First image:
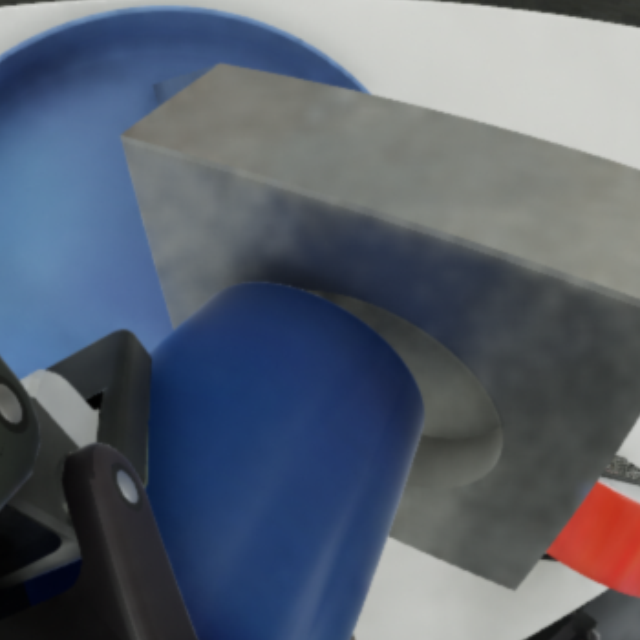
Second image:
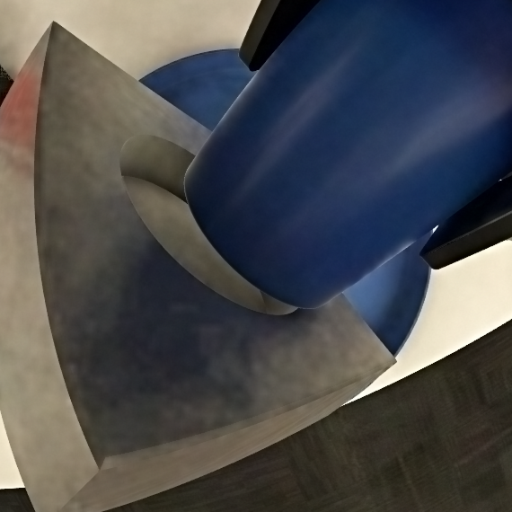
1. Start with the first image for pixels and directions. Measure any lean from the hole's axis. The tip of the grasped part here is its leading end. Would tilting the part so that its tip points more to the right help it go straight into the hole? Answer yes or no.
yes

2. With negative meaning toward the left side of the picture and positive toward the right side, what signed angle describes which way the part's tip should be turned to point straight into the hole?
+2°

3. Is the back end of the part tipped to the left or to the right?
right

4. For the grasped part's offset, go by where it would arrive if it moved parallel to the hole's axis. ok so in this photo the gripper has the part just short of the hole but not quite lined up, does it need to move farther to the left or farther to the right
farther to the right

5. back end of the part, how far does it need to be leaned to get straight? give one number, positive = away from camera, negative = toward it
+2°

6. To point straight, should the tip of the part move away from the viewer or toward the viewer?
toward
